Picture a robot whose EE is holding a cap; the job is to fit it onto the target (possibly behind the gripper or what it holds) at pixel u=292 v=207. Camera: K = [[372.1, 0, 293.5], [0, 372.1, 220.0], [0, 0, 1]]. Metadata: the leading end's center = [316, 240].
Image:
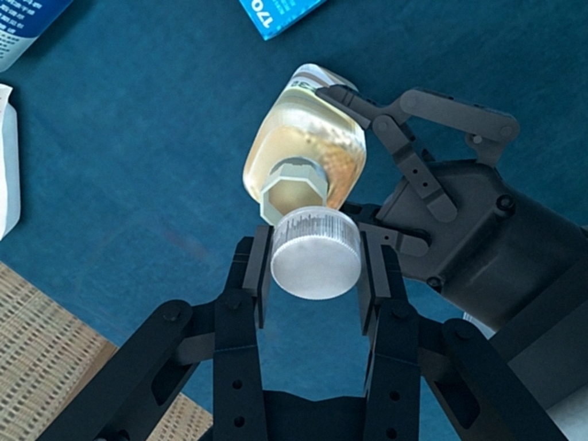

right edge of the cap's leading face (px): [359, 247]
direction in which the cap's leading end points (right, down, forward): [0.07, -0.62, 0.78]
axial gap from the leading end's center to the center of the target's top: 0.0124 m
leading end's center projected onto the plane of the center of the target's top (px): [318, 225]

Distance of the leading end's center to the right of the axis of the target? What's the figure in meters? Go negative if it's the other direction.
0.0132

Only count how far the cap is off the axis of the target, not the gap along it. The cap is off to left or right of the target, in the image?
Right

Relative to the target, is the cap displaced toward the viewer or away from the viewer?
Away from the viewer

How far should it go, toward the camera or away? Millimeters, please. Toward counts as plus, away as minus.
+6.5 mm

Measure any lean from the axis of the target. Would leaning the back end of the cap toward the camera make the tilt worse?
No

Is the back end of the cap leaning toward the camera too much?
No
